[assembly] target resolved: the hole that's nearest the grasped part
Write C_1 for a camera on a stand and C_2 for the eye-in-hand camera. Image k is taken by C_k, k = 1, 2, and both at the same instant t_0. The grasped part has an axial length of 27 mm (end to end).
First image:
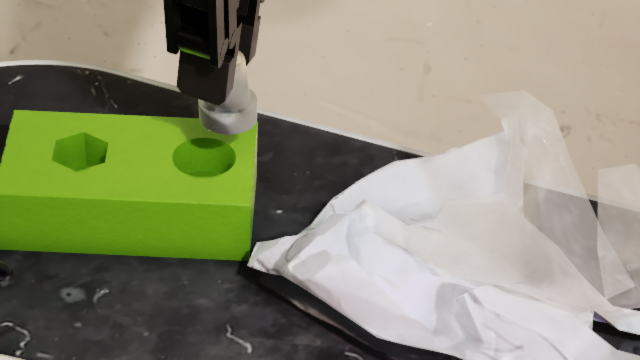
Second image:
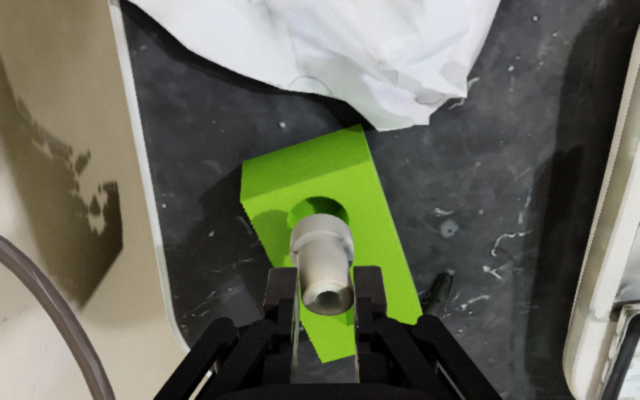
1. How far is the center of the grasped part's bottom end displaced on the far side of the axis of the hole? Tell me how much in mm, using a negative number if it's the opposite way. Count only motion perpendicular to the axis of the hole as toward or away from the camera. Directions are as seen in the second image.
-9.3
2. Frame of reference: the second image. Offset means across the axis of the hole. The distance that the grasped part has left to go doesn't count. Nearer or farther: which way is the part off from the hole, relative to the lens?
Nearer
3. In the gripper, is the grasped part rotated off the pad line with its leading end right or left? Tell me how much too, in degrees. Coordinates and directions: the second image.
0°
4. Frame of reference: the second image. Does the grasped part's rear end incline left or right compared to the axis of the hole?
Left
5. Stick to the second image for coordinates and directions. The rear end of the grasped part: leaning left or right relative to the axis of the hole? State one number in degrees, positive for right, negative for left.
-4
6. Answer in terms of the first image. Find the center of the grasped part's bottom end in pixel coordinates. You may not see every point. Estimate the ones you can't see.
[228, 118]
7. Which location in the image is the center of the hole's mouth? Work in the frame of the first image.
[204, 157]
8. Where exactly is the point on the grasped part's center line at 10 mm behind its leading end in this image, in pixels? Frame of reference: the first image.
[228, 95]
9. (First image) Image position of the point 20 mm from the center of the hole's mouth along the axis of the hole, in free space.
[203, 114]
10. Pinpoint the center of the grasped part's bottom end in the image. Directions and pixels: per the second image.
[321, 238]
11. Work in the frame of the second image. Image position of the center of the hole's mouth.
[317, 222]
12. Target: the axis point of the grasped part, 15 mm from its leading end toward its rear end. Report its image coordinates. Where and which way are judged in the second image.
[321, 269]
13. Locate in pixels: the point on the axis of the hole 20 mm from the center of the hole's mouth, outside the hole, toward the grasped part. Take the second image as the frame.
[321, 258]
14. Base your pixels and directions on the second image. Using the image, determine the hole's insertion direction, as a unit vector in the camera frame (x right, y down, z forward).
[-0.06, -0.57, 0.82]
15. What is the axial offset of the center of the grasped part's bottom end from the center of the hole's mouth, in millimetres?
20.8
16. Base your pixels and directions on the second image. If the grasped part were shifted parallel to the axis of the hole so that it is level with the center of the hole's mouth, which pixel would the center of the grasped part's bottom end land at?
[317, 201]
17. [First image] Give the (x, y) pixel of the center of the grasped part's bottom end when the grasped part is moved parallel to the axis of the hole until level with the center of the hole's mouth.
[227, 163]
